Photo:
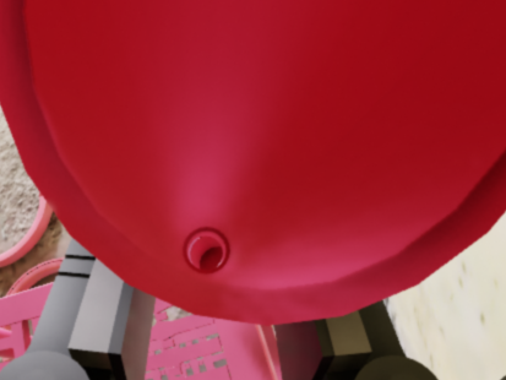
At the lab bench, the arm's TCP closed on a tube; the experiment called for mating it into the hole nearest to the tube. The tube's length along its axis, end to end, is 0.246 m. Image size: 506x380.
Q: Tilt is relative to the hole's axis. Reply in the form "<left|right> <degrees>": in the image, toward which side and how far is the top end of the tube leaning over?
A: right 13

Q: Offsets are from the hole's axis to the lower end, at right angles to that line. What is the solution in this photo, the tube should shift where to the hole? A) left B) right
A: A

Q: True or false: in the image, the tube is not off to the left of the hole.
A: True

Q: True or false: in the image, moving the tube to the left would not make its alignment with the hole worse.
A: True

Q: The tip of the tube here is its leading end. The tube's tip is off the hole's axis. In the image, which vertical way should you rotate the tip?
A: Down

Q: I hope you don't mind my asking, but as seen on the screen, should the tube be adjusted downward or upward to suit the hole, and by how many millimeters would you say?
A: Upward, 4.0 mm

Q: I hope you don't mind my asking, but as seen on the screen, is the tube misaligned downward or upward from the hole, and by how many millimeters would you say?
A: Downward, 4.0 mm

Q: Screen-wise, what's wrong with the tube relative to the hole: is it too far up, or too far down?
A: It's too far down on the screen.
